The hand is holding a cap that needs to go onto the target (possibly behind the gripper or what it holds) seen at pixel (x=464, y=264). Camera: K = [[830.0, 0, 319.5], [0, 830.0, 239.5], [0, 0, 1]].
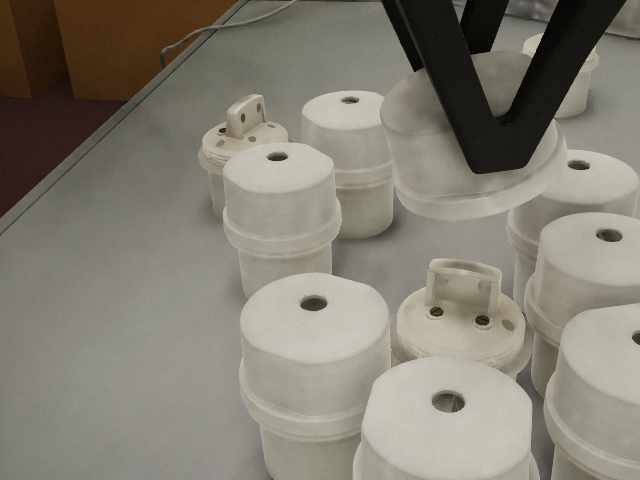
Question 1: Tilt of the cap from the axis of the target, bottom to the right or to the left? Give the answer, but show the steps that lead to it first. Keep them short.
Bottom at [479, 169]
10 mm back along its center line: [472, 140]
If it were straight, that would be at [481, 138]
The difference has a component of 9.4 px to the left
At about 3.53 px/mm, that's 9.4 / 3.53 = 2.7 mm
Its rear end leans asin(2.7 / 10) = 16° that way, so its bottom points to the right
Answer: right
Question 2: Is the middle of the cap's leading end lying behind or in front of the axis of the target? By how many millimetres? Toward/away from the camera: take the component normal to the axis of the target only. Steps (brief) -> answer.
Bottom at [479, 169], target at [464, 264]
Gap along the axis ≈ 39.5 mm
Pushed straight on, it lands at [472, 280]
Its miss has a component of 15.3 px toward the viewer
Scale that way ≈ 1.72 px/mm
Offset = 15.3 / 1.72 = 8.9 mm
Answer: 8.9 mm in front
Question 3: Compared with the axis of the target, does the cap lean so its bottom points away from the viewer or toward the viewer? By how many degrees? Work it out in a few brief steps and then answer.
Bottom at [479, 169]
10 mm back along its center line: [472, 140]
If it were straight, that would be at [481, 138]
The difference has a component of 1.3 px toward the viewer
At about 1.47 px/mm, that's 1.3 / 1.47 = 0.9 mm
Its rear end leans asin(0.9 / 10) = 5° that way, so its bottom points away from the viewer
Answer: 5° away
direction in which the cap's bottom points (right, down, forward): [0.32, 0.79, 0.53]
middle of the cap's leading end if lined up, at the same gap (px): [470, 155]
